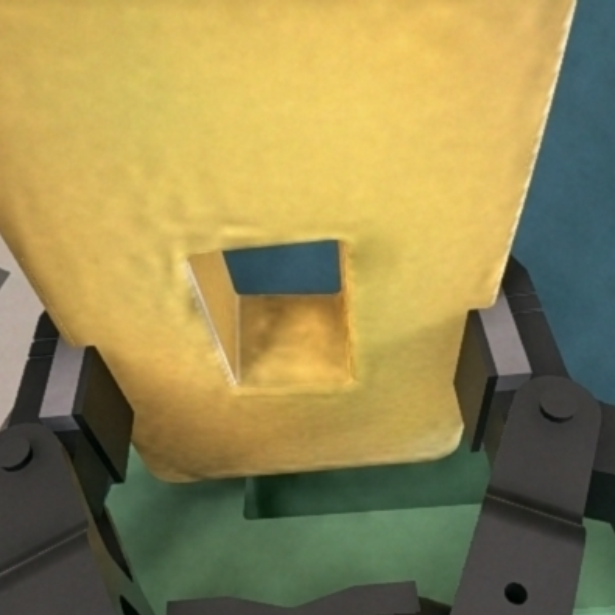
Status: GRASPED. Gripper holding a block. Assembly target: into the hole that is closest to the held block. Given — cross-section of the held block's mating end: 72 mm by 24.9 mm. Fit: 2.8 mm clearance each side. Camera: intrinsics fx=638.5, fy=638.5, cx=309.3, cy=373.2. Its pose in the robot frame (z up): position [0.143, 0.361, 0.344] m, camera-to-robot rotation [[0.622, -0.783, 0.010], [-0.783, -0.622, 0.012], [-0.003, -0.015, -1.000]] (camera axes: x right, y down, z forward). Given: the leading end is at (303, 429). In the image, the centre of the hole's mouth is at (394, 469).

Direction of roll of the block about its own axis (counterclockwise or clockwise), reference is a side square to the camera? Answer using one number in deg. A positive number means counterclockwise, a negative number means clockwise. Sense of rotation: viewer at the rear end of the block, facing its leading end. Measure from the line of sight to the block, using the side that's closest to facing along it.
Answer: -5
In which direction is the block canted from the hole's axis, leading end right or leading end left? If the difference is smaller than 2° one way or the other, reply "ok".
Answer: ok
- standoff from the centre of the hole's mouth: 1.45 cm
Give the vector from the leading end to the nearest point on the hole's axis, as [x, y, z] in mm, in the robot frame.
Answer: [15.4, -16.8, 0.0]
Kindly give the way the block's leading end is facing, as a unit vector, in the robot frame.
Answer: [-0.39, -0.39, -0.84]
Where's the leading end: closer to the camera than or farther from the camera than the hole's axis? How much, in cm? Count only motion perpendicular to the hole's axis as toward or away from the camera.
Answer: closer, 0.14 cm
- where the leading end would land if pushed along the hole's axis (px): (307, 475)
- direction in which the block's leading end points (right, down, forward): [0.07, 0.56, 0.83]
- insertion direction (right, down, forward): [0.06, 0.87, 0.50]
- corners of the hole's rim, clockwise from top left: (248, 445), (523, 425), (564, 497), (242, 520)
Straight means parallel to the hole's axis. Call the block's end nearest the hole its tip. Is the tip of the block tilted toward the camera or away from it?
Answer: away
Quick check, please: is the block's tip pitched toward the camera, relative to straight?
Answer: No
